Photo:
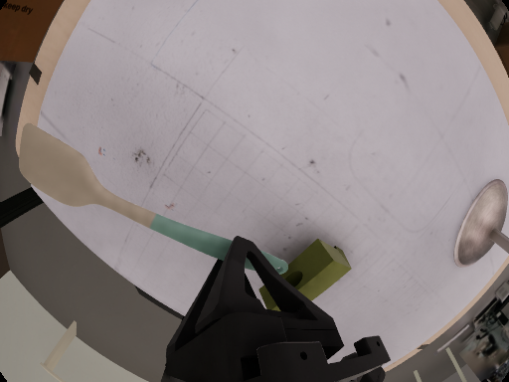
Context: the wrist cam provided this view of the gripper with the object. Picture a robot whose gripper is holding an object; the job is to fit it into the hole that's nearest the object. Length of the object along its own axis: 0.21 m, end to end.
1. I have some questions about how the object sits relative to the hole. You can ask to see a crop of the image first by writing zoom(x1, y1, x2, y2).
zoom(240, 210, 340, 310)
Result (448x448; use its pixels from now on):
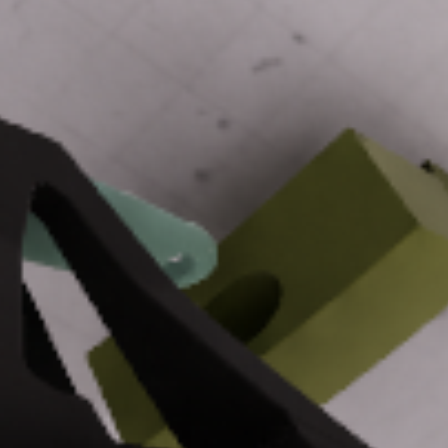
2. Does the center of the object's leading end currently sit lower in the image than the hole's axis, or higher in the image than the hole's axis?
higher
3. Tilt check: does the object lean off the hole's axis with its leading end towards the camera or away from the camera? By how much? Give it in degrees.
towards, 12°
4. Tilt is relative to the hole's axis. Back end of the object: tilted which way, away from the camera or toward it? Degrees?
Away from the camera, 12°
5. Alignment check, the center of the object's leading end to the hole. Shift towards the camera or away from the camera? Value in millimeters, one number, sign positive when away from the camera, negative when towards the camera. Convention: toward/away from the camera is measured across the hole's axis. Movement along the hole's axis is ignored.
1.2
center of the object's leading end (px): [209, 267]
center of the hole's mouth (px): [234, 317]
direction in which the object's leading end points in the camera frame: [0.80, 0.42, 0.42]
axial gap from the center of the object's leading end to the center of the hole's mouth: 13.2 mm
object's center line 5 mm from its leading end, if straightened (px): [192, 262]
